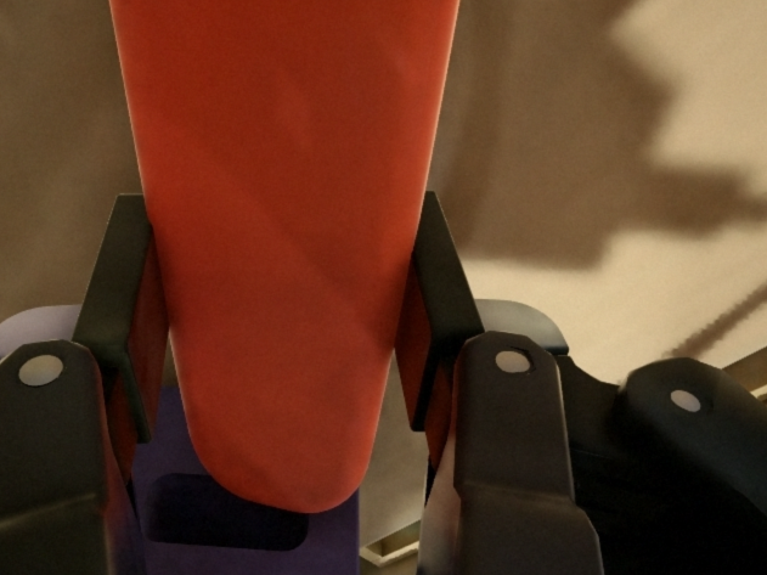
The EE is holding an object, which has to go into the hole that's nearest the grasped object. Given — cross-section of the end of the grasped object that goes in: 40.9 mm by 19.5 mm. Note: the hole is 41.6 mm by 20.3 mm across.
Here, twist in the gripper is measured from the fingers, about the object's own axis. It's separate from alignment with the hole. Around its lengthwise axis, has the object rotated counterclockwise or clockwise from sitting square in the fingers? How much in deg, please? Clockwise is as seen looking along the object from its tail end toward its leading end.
17 degrees clockwise

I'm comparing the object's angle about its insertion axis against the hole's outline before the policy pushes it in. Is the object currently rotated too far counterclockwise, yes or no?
No.

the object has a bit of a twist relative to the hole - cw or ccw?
cw

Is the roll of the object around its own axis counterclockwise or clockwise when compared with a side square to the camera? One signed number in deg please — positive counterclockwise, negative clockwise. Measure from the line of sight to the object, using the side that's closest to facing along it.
-16

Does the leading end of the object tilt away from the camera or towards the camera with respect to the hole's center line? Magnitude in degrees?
0 degrees
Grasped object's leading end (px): (283, 481)
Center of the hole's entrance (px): (226, 510)
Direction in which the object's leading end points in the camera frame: [-0.03, 0.74, 0.67]
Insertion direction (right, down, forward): [-0.03, 0.75, 0.66]
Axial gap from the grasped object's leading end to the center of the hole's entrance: 11.6 mm
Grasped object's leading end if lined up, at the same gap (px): (223, 482)
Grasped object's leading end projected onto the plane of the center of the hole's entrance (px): (283, 509)
